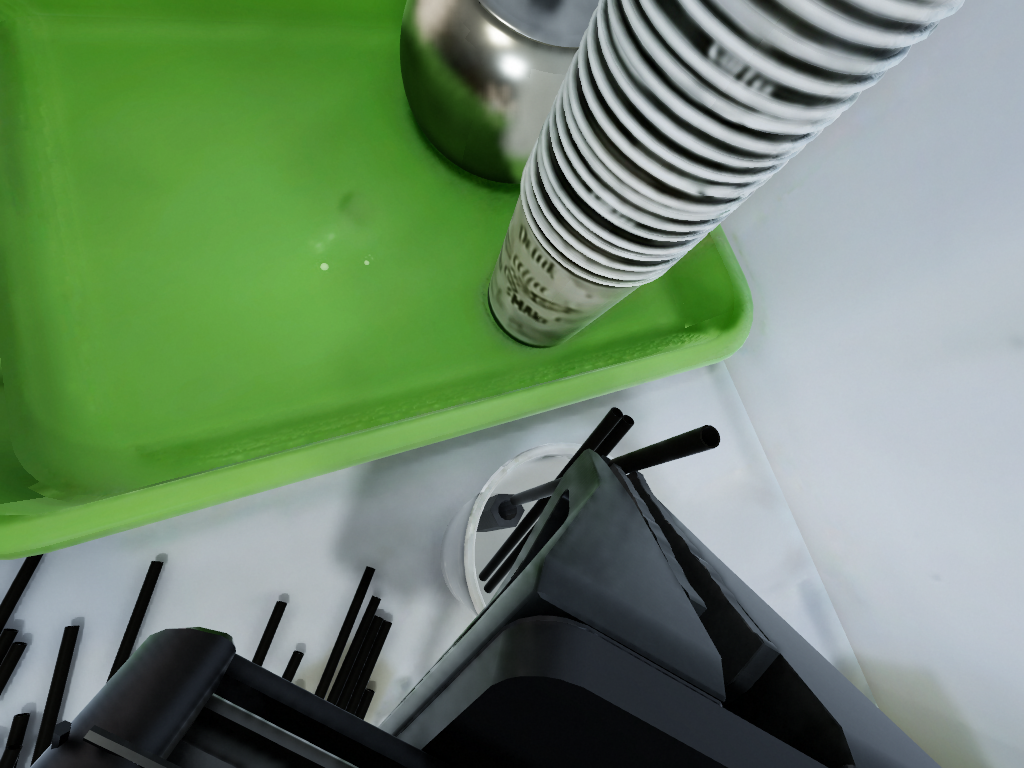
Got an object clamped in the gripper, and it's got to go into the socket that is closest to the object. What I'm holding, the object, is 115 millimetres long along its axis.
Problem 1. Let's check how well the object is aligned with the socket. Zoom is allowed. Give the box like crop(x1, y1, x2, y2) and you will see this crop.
crop(480, 440, 580, 540)
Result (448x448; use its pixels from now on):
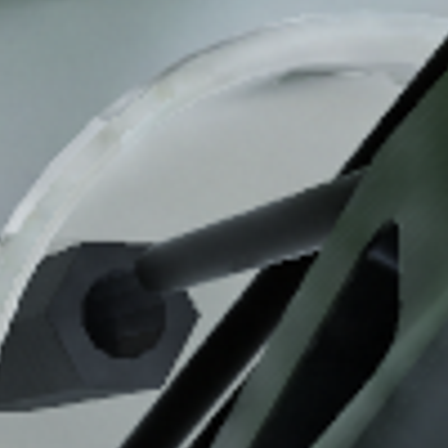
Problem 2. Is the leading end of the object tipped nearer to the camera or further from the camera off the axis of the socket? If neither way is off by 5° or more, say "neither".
neither
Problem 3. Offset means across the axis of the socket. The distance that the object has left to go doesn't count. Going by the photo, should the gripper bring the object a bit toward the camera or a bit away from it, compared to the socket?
A bit toward the camera, 3.4 mm.
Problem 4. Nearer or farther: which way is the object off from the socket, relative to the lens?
Farther
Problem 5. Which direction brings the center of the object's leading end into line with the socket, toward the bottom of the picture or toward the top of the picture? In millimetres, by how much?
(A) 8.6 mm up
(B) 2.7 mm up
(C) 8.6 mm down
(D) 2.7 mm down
D
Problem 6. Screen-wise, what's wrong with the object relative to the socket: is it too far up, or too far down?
It's too far up on the screen.
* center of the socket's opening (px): (124, 314)
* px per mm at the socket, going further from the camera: 11.3
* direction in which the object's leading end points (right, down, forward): [-0.29, 0.30, 0.91]
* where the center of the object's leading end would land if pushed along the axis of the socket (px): (152, 272)
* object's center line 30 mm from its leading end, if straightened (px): (283, 228)
